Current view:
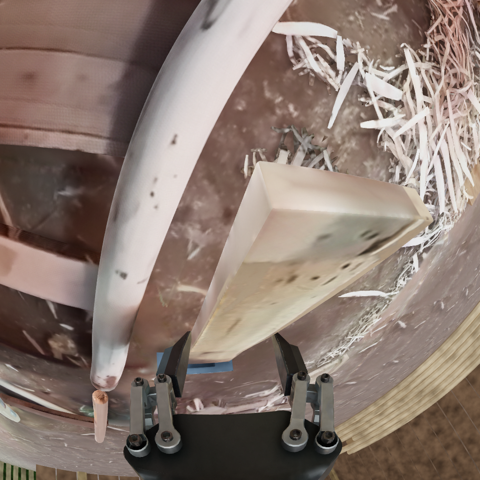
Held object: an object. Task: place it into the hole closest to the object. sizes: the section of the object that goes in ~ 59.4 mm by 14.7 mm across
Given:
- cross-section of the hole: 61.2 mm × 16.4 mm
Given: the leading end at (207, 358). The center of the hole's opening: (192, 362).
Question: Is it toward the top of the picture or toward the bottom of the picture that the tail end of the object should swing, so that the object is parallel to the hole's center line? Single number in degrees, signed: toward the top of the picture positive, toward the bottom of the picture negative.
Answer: -2
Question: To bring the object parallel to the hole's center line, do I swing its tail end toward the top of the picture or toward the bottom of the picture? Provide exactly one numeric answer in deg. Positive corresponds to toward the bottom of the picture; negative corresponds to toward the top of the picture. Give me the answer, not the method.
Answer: 2
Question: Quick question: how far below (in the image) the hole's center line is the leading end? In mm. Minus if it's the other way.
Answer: -6
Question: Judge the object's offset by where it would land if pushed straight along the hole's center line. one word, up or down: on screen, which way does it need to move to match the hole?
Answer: down
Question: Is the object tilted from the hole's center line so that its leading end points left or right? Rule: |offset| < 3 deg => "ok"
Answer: ok
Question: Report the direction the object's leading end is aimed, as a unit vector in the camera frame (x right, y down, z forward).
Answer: [-0.25, 0.55, 0.80]
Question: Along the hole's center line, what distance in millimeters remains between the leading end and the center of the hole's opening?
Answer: Can't tell exactly from nearly end-on: roughly 0 to 29 mm. A side view would settle it.
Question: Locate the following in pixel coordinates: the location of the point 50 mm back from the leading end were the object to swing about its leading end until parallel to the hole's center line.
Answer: (212, 354)
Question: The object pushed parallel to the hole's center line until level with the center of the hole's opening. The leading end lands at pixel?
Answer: (206, 358)
